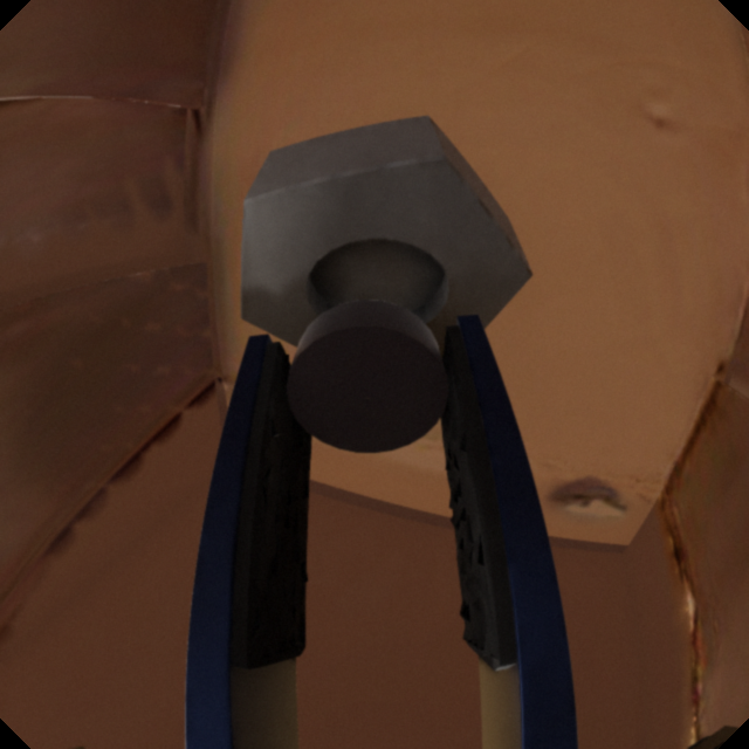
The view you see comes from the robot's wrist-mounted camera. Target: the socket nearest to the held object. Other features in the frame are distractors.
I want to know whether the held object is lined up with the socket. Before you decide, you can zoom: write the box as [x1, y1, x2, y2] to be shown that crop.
[230, 120, 540, 430]
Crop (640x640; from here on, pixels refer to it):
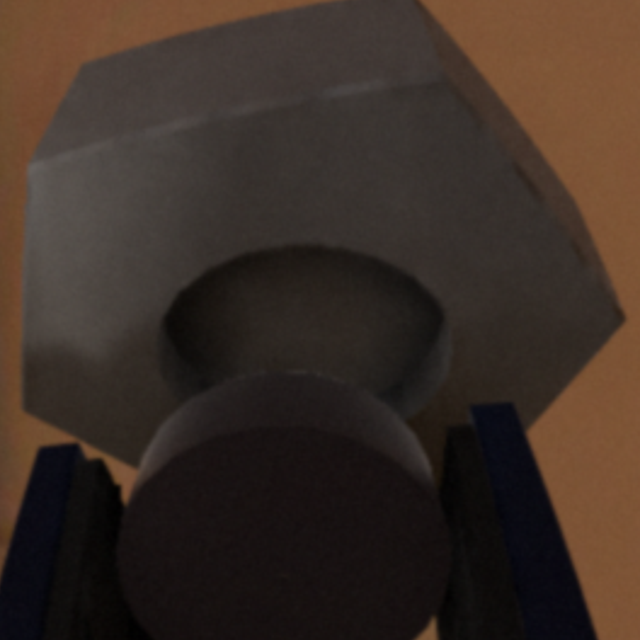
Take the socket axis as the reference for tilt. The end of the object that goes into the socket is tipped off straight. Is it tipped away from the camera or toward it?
away
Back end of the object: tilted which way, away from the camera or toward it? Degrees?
Toward the camera, 24°
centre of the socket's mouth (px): [304, 361]
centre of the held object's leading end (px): [285, 504]
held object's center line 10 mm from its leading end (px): [283, 572]
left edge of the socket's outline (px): [157, 363]
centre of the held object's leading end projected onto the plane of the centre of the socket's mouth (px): [286, 360]
